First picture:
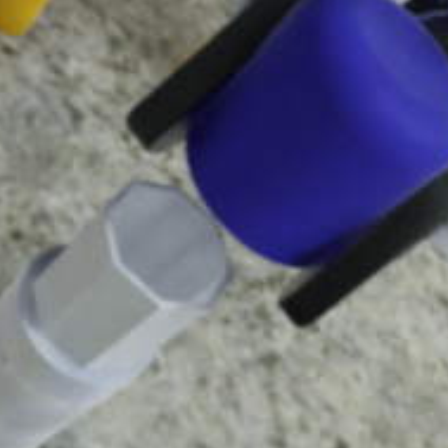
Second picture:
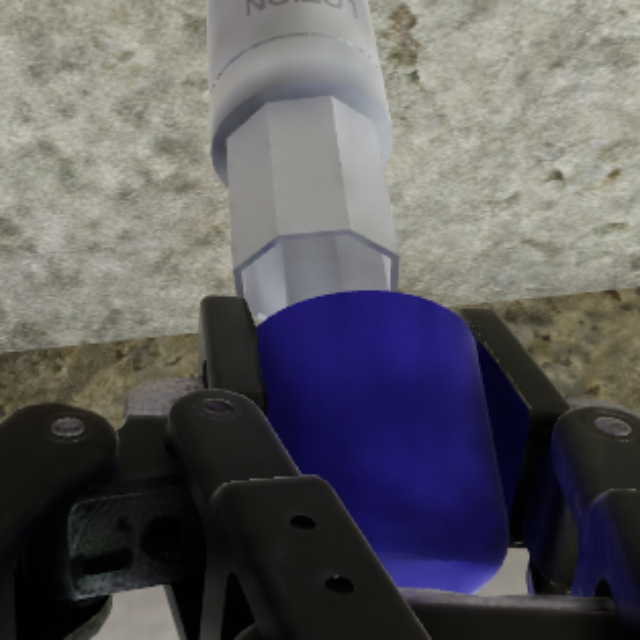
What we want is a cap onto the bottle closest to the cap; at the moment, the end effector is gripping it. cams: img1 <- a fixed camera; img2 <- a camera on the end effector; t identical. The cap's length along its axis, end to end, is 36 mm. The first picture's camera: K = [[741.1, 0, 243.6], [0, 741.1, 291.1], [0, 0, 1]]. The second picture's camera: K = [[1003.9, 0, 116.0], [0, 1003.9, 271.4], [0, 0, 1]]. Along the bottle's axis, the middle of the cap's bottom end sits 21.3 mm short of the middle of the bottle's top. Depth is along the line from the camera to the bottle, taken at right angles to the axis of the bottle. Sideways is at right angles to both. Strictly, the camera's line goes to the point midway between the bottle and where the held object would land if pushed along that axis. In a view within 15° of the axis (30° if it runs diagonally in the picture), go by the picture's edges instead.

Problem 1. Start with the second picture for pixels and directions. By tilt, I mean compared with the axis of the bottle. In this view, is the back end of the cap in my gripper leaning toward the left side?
Yes

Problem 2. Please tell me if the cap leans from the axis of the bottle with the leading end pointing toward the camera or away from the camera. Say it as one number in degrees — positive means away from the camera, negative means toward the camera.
1

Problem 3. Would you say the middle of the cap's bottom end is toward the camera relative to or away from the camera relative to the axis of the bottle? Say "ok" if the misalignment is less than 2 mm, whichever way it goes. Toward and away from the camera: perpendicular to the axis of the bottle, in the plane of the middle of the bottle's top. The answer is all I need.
Toward

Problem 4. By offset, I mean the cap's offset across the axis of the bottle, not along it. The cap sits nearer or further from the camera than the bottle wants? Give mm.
Nearer, 7 mm.
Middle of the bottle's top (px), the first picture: (171, 242)
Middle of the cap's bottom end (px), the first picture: (267, 182)
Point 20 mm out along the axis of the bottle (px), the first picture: (231, 190)
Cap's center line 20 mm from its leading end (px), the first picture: (339, 117)
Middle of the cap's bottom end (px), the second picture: (355, 360)
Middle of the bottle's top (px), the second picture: (315, 283)
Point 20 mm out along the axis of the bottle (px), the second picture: (327, 380)
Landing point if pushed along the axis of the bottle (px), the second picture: (340, 255)
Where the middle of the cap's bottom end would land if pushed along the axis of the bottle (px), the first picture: (202, 237)
